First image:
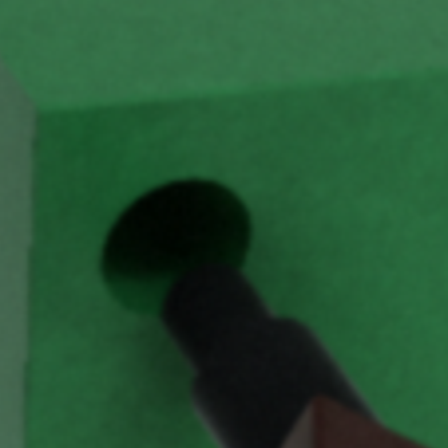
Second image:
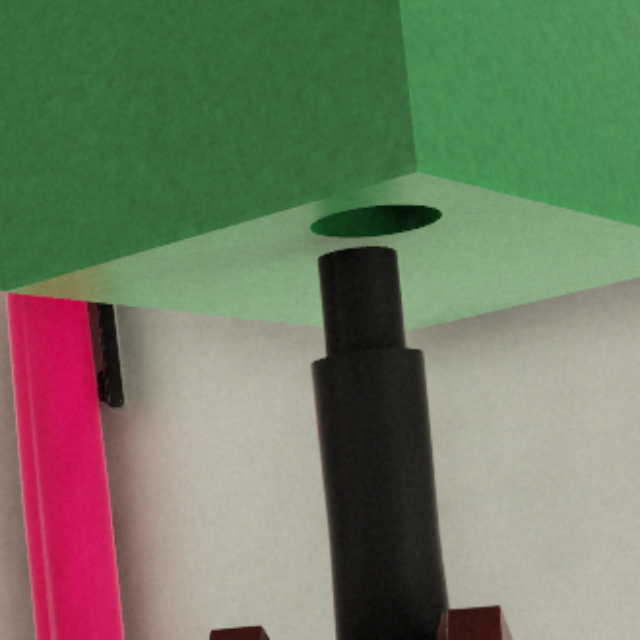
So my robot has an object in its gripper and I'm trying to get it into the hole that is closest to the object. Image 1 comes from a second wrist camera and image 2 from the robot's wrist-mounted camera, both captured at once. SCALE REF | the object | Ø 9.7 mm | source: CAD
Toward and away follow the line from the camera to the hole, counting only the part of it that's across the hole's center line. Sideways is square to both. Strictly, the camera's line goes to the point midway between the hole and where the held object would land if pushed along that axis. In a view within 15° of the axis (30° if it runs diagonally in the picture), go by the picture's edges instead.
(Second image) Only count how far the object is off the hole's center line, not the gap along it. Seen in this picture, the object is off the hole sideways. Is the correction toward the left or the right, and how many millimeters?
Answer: Toward the right, 1.9 mm
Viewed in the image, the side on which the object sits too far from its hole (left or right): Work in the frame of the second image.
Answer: Left
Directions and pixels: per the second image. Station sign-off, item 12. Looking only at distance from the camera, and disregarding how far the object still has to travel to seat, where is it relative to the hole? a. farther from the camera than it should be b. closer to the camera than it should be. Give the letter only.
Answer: a
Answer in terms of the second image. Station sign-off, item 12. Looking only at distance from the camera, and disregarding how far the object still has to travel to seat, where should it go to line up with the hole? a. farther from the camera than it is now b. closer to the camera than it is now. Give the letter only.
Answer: b
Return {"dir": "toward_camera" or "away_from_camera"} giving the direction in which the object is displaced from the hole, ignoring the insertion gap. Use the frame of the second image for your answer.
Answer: {"dir": "away_from_camera"}
